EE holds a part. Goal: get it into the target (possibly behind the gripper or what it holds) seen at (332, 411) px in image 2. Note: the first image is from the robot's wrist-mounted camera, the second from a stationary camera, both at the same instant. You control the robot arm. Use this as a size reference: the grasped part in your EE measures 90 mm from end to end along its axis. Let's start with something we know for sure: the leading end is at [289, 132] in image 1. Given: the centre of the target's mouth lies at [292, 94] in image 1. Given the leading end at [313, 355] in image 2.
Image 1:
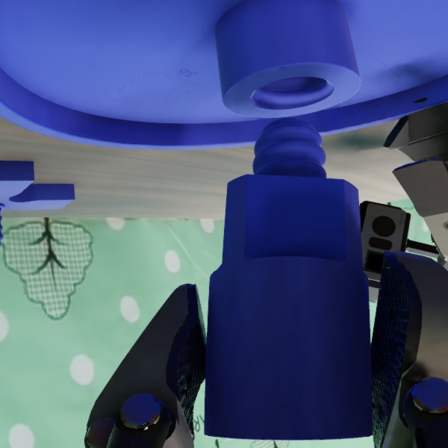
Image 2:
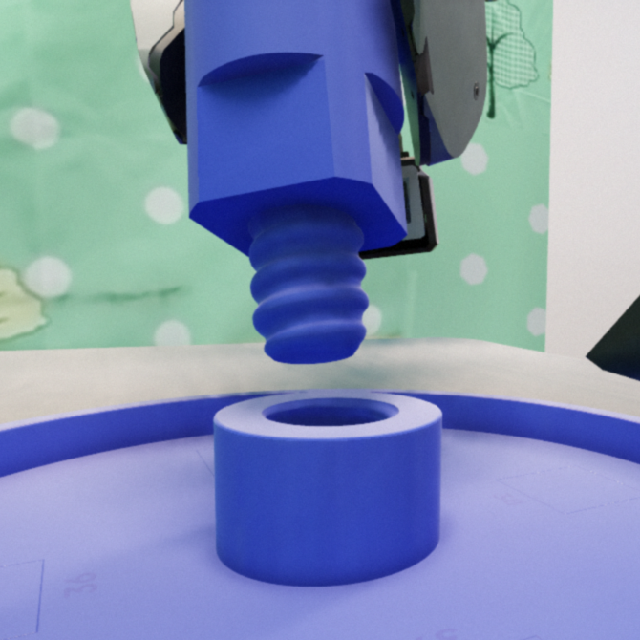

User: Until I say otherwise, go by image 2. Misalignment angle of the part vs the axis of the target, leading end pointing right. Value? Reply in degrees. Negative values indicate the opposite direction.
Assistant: 3.4

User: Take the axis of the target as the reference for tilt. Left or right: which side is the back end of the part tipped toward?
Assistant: Left

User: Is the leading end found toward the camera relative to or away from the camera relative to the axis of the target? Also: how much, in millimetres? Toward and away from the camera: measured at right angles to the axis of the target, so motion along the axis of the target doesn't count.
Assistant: Toward, 3 mm

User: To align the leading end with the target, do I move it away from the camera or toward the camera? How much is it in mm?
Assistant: Away, 3 mm

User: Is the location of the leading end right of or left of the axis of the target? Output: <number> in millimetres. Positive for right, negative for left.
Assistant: -4

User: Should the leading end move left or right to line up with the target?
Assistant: Right

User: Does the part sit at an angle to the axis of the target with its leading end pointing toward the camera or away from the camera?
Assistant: Toward

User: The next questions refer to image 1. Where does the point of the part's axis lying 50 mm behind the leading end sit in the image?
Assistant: [288, 285]

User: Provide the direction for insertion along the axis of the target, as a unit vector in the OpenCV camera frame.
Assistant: [-0.14, -0.99, -0.02]

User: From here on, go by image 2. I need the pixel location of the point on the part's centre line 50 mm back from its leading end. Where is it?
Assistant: [298, 117]

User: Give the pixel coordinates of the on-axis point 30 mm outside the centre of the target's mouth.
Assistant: [332, 256]

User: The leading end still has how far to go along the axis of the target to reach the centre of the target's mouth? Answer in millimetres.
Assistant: 11 mm

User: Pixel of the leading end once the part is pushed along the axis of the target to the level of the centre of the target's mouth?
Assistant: [313, 414]

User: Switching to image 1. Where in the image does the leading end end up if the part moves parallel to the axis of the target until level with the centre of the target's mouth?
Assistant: [284, 99]

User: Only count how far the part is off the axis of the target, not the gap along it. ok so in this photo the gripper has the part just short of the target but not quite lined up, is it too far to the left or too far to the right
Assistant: too far to the left

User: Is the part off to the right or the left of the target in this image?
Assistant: The left

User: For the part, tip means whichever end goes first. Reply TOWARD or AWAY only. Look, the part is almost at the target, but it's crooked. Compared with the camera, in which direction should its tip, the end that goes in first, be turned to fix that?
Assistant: TOWARD

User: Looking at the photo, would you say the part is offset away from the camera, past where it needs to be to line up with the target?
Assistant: Yes
